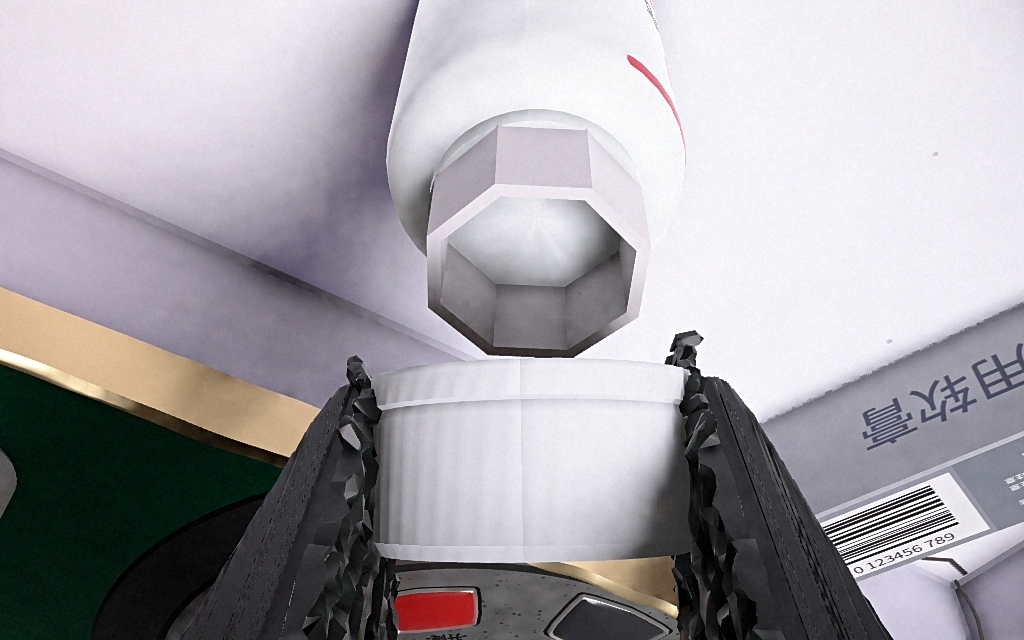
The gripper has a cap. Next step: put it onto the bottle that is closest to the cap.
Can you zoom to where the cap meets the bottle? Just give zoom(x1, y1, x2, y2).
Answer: zoom(210, 40, 810, 640)
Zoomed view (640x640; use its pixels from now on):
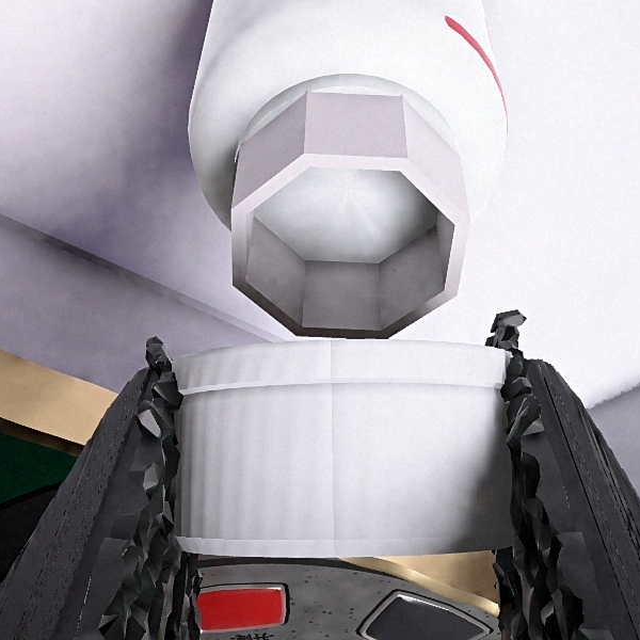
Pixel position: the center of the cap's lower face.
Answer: (343, 363)
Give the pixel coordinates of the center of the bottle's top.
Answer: (348, 254)
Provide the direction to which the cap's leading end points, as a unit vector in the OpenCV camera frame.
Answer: [-0.01, -0.98, 0.18]
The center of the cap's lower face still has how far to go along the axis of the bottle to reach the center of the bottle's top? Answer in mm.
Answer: 15.5 mm
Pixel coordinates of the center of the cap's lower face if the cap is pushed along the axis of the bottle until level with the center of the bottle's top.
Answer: (343, 251)
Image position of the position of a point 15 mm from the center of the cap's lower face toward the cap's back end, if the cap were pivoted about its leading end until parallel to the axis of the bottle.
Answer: (343, 504)
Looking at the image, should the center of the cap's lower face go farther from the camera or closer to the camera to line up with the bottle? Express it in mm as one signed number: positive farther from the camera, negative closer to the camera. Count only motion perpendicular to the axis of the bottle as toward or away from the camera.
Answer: +0.4
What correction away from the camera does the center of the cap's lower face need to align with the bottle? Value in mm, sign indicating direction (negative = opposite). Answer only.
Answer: +0.4
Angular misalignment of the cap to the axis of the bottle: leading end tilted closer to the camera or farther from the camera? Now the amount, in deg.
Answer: closer, 38°
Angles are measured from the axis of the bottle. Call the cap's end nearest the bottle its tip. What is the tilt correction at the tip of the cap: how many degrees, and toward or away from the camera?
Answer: 38° away from the camera
